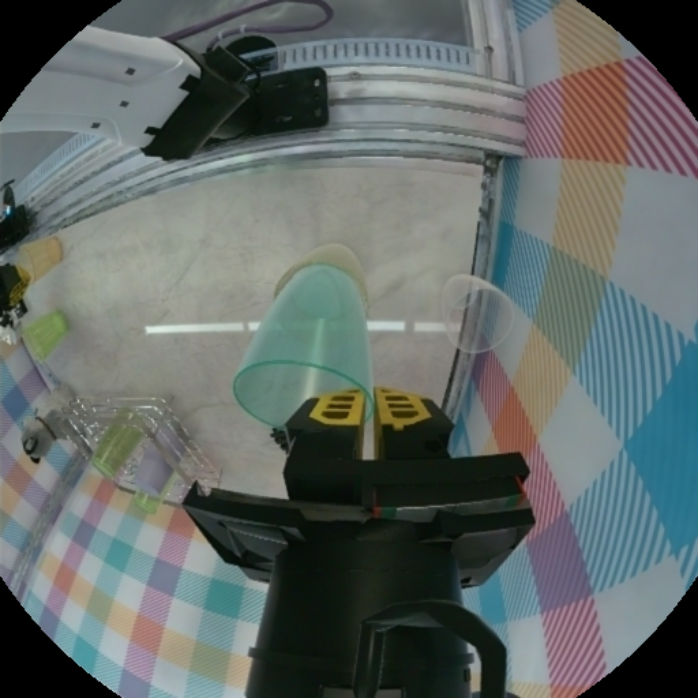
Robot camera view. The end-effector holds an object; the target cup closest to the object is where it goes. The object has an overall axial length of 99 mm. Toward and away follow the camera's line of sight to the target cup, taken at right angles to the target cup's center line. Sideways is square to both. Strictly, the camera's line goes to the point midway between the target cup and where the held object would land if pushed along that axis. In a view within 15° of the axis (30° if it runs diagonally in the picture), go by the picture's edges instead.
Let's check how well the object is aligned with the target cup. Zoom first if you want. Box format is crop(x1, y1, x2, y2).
crop(190, 190, 460, 460)
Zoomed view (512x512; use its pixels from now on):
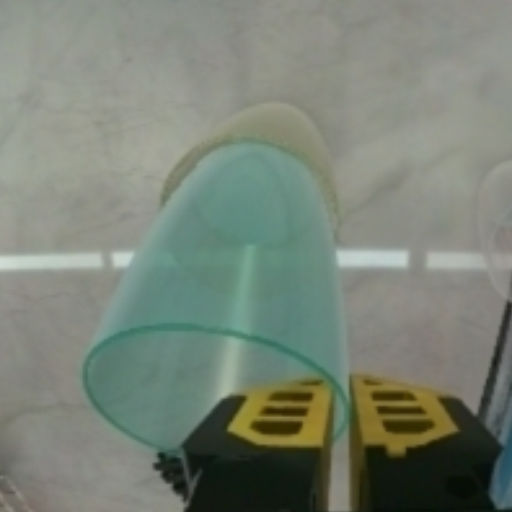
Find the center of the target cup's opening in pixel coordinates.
(247, 223)
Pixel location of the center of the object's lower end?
(255, 194)
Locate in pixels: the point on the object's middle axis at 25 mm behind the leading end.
(246, 235)
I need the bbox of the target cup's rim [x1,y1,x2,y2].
[162, 139, 335, 297]
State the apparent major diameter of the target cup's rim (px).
174
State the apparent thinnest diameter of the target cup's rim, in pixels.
156
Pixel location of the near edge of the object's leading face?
(275, 143)
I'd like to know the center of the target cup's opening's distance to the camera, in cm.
23.5 cm
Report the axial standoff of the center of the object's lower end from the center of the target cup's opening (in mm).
8.8
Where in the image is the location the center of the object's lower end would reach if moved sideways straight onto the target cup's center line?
(244, 232)
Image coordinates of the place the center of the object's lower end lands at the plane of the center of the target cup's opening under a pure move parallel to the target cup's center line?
(257, 186)
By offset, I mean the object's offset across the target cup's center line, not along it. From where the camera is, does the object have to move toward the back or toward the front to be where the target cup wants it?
back
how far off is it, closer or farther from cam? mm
closer, 18.0 mm
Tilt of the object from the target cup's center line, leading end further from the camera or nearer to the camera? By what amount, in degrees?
15° nearer
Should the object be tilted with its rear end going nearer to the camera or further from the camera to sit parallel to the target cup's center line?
nearer
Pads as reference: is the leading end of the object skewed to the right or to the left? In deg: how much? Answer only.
1° right
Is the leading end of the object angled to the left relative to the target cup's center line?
yes
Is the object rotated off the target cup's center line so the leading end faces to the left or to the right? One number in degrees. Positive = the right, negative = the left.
-5
